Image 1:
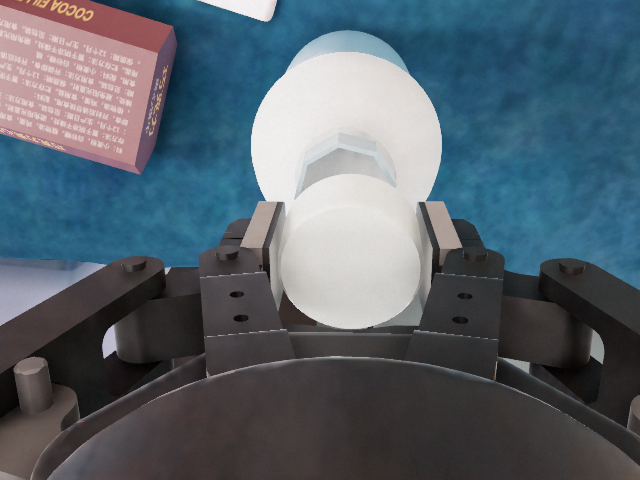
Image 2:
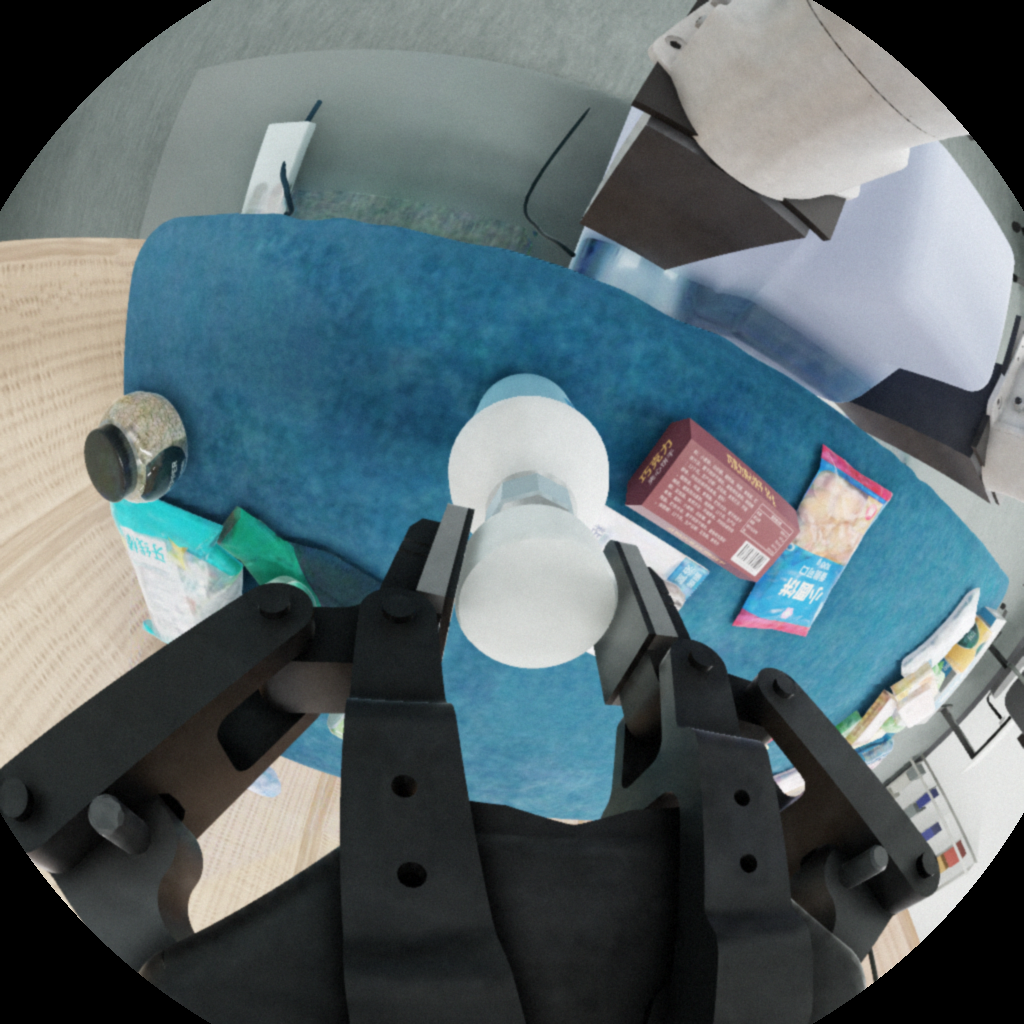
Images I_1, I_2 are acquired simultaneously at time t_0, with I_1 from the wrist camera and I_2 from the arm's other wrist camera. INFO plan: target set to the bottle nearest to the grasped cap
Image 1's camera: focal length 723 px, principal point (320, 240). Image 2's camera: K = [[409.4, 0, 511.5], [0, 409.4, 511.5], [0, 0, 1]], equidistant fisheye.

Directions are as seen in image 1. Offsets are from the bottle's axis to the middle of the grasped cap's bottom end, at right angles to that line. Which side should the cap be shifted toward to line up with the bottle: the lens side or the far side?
the lens side
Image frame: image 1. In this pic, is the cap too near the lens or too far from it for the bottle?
Too far
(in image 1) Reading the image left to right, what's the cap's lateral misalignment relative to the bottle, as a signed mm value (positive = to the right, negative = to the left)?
+1.8 mm
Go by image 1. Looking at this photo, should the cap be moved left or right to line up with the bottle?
It should be moved left.
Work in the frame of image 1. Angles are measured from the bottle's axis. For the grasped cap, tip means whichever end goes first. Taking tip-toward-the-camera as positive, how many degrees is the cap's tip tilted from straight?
6.4 degrees
